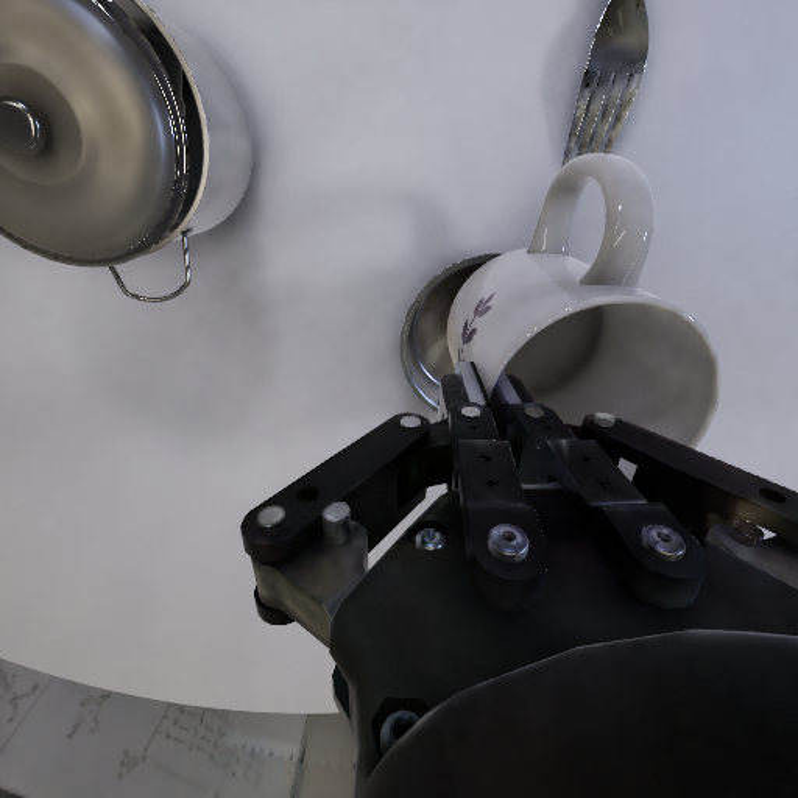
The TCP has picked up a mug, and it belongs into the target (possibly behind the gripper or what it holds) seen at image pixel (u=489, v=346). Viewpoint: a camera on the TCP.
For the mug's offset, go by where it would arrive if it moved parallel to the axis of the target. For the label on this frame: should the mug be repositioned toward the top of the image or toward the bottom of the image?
Bottom
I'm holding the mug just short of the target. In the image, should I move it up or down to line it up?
down
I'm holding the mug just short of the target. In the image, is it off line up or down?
up
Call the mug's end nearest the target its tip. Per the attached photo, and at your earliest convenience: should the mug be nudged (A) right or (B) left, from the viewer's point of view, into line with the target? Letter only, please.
B
